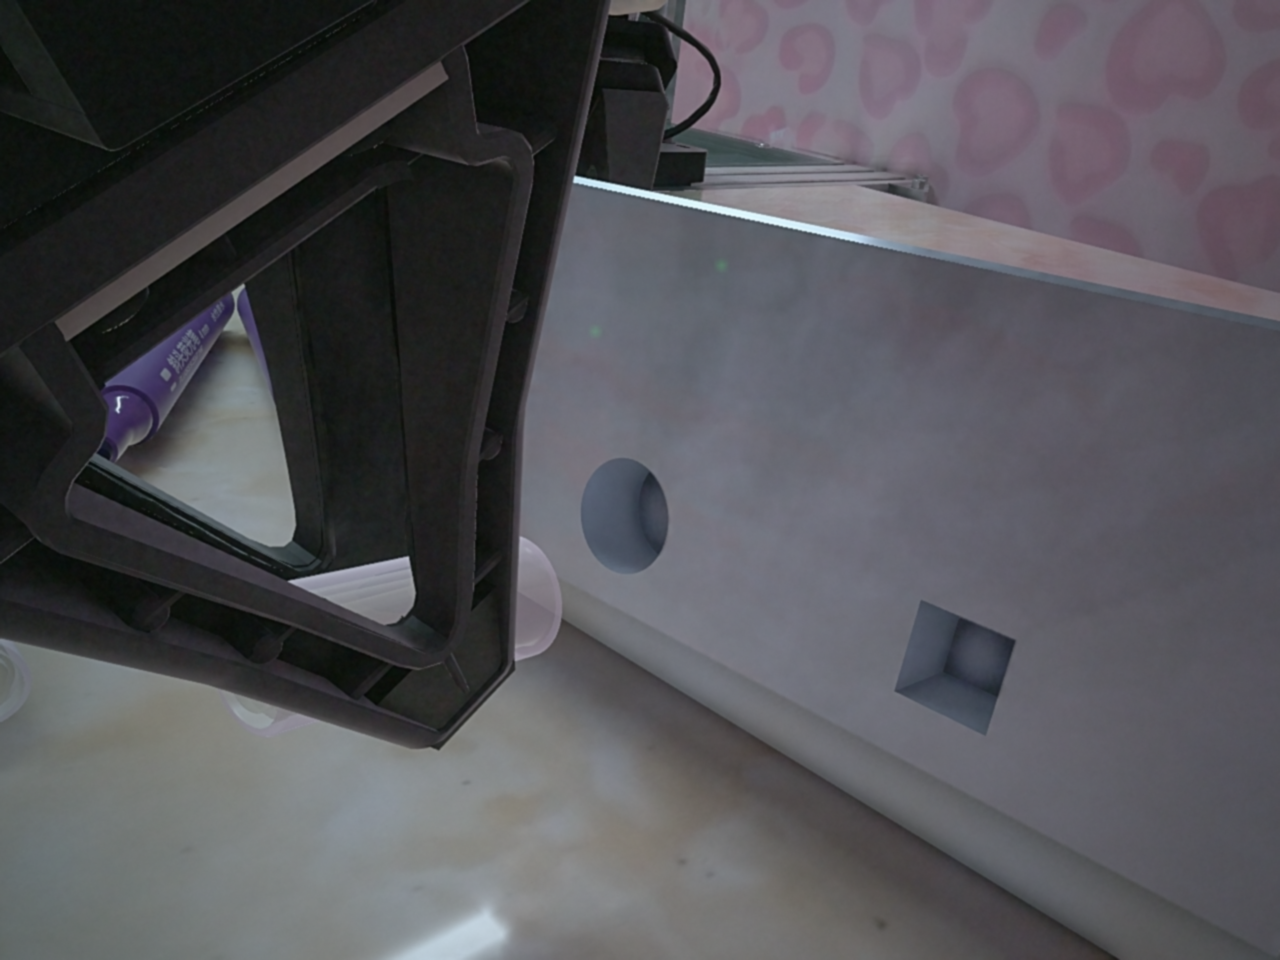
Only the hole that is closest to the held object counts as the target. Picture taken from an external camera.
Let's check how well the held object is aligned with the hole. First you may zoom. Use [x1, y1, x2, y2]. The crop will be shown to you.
[360, 470, 750, 860]
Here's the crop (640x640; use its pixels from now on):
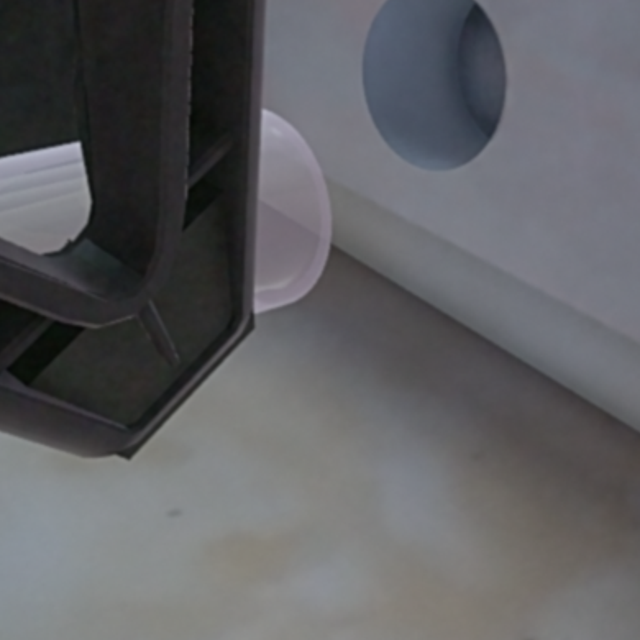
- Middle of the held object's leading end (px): (262, 205)
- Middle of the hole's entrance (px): (431, 75)
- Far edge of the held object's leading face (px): (198, 212)
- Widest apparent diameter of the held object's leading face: 201 px
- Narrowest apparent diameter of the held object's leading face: 131 px
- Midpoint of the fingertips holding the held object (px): (72, 310)
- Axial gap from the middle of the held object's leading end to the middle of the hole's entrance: 25.3 mm
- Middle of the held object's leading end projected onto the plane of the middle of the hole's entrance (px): (477, 169)
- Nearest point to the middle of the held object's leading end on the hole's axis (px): (215, 98)
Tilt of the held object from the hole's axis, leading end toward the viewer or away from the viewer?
Toward
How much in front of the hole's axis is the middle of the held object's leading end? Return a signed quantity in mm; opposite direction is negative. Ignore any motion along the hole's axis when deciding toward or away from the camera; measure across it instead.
3.7
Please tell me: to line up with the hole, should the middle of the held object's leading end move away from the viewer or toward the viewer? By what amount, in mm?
Away, 3.7 mm
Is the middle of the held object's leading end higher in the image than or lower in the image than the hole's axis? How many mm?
Lower, 8.6 mm
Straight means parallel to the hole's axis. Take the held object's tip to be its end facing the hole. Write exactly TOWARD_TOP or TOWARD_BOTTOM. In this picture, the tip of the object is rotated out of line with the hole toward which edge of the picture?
TOWARD_TOP
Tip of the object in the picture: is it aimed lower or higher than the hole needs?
higher
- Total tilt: 4 degrees
